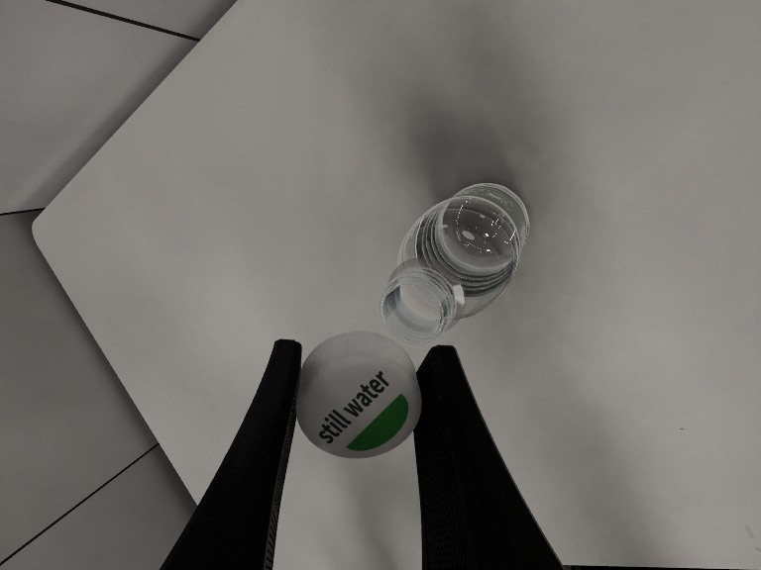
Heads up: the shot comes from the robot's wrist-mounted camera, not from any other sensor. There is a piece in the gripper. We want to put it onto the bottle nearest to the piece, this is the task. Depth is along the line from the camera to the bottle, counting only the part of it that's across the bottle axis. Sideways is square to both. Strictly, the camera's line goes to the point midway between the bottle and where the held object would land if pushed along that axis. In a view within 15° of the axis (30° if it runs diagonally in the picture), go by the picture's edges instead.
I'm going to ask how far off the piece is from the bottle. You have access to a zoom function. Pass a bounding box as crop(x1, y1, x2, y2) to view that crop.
crop(230, 250, 500, 520)
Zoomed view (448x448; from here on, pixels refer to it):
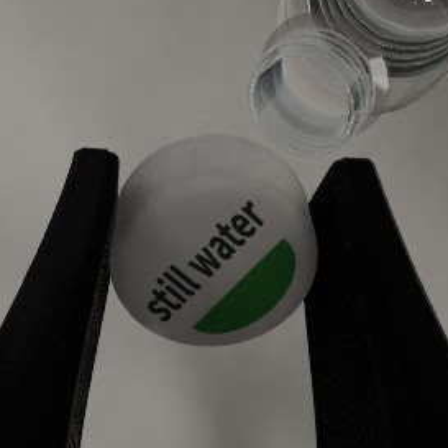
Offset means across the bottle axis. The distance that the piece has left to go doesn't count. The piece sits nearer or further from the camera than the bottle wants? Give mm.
Further, 2 mm.
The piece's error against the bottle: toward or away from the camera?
Away
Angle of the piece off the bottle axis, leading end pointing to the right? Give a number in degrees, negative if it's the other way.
-23
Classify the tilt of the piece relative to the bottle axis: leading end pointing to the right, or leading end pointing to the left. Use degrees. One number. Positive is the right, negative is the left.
-23
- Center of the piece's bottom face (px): (212, 219)
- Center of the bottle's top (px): (299, 105)
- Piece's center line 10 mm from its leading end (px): (214, 259)
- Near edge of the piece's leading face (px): (262, 143)
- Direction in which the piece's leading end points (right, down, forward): [-0.08, -0.35, 0.93]
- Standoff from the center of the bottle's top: 42 mm
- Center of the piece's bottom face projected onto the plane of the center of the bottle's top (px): (297, 116)
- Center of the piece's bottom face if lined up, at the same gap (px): (214, 206)
